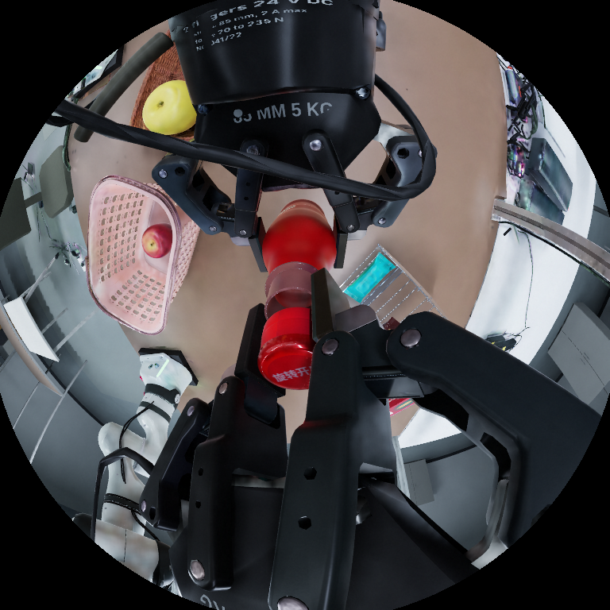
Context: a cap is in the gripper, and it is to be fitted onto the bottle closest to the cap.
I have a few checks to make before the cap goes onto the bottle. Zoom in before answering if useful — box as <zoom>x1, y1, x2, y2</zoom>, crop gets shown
<zoom>220, 240, 360, 380</zoom>
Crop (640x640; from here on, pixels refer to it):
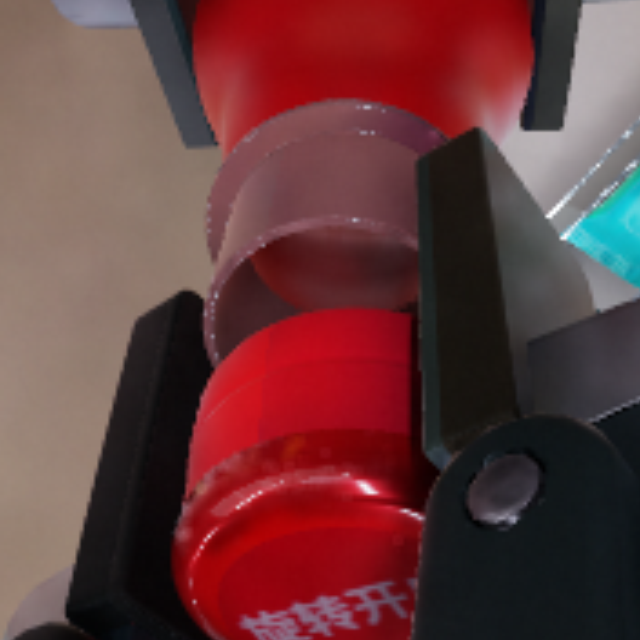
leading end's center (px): (359, 429)
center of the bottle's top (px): (338, 338)
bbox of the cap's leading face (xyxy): [200, 303, 518, 530]
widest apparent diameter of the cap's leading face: 319 px
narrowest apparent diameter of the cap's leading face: 226 px
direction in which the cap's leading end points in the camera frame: [0.01, -0.61, 0.79]
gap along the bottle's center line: 2.9 mm
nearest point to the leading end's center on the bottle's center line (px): (336, 359)
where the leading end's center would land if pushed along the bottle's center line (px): (360, 408)
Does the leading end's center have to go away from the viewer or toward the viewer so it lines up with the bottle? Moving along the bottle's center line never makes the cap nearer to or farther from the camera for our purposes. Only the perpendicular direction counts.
toward
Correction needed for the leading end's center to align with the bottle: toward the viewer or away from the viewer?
toward
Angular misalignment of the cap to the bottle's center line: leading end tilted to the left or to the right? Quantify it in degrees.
0°
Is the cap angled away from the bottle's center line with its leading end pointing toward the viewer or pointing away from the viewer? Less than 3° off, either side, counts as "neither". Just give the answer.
toward
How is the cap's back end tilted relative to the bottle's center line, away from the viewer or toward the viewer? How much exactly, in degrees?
4° away
